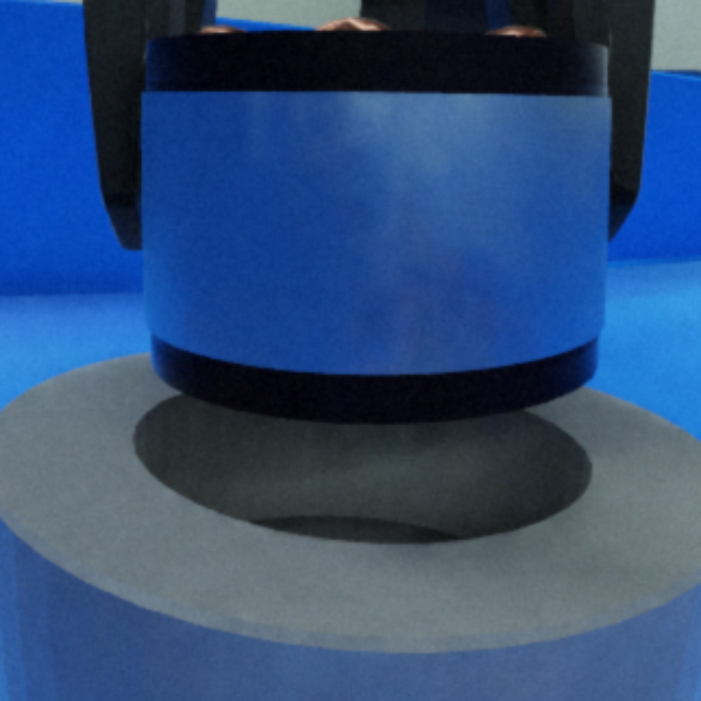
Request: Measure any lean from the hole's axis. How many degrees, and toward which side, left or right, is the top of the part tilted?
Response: 4.3 degrees, left
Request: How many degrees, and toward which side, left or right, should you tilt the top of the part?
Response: 4.3 degrees, right
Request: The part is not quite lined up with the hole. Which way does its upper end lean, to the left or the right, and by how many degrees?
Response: To the left, 4.3°
